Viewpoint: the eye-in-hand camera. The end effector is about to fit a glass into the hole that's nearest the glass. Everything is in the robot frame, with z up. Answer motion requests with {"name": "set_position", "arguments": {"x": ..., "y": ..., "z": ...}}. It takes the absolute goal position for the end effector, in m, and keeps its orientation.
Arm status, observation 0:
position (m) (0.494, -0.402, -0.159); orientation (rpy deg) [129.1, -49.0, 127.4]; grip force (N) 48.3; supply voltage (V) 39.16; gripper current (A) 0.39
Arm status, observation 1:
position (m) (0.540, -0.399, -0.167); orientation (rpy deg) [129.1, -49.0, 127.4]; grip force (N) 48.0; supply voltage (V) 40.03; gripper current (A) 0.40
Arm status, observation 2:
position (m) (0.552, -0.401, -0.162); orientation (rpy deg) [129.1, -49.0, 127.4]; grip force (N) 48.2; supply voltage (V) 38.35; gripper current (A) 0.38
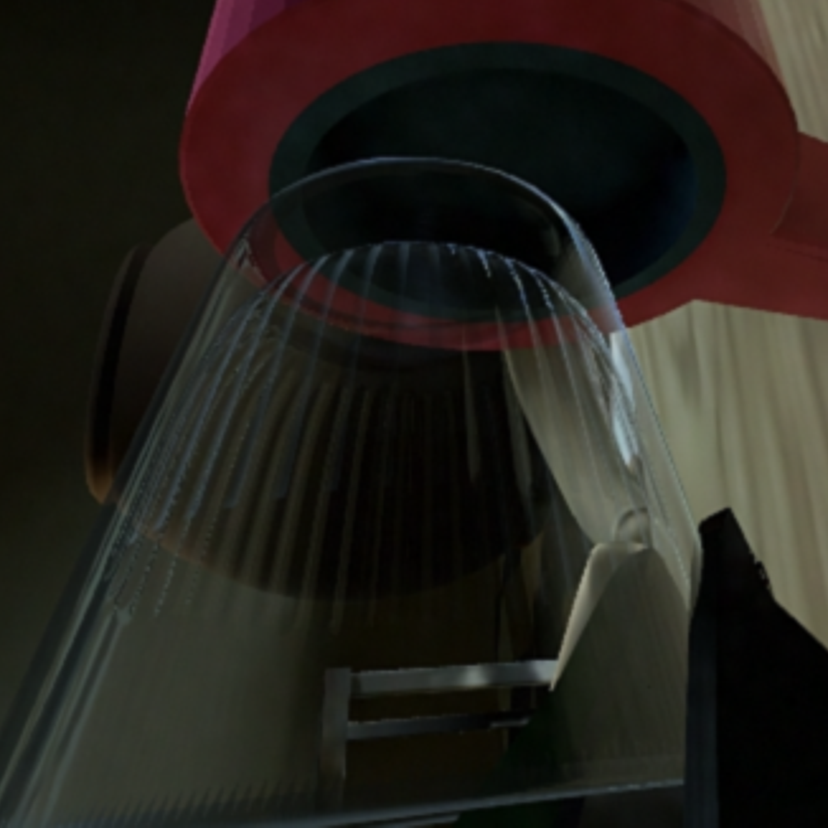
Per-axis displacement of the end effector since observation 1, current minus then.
(0.012, -0.002, 0.005)

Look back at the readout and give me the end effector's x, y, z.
(0.552, -0.401, -0.162)
